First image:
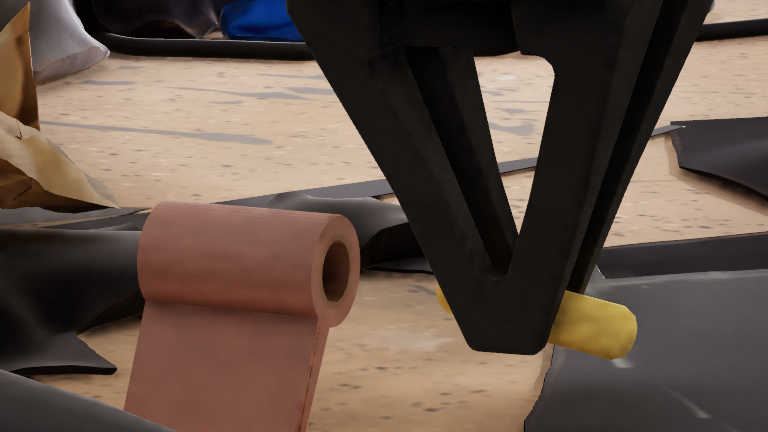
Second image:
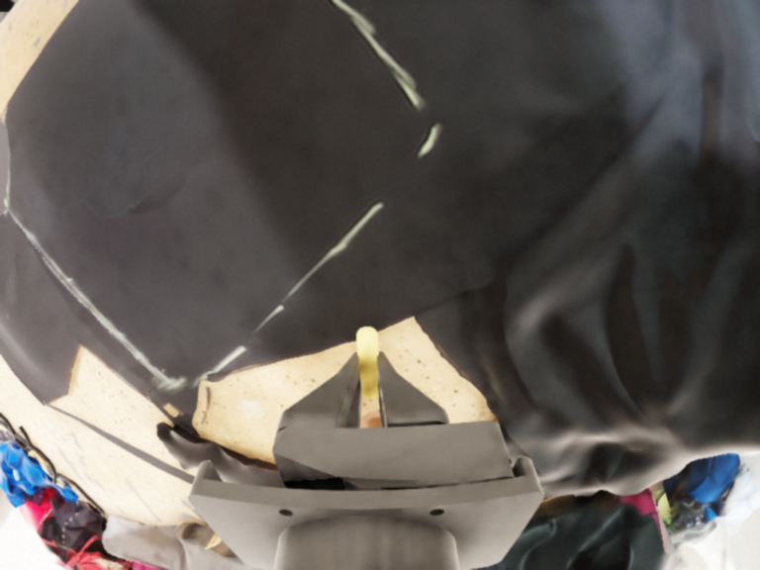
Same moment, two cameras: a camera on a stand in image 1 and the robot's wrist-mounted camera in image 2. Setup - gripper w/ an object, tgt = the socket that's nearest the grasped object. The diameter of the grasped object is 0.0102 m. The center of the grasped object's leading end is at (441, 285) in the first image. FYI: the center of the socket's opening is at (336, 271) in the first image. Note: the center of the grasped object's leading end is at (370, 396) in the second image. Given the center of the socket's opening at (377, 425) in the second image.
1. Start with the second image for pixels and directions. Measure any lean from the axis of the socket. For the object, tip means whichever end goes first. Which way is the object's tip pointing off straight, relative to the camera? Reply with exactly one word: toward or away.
toward
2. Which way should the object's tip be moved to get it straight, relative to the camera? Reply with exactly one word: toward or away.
away
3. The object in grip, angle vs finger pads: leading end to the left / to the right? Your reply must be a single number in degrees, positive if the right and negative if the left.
0
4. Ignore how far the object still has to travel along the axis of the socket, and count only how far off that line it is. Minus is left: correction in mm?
2 mm
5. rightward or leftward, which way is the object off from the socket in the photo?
leftward
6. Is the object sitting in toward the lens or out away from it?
out
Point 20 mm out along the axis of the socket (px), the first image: (430, 280)
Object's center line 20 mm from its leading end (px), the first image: (537, 311)
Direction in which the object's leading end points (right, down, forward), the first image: [-0.90, -0.24, 0.38]
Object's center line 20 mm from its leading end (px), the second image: (368, 363)
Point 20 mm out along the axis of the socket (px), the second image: (375, 399)
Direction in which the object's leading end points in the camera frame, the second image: [0.04, 0.96, 0.27]
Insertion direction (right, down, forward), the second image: [0.04, 0.90, 0.43]
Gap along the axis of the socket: 21 mm
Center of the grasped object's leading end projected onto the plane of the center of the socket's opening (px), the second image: (372, 423)
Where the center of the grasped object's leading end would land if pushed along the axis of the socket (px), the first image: (341, 275)
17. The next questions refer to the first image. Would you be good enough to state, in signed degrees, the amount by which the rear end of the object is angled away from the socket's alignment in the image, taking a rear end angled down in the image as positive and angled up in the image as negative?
+9°
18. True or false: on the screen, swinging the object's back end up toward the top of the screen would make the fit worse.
False
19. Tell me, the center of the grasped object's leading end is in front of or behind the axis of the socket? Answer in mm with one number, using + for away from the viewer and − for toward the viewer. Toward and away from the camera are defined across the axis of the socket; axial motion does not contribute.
3
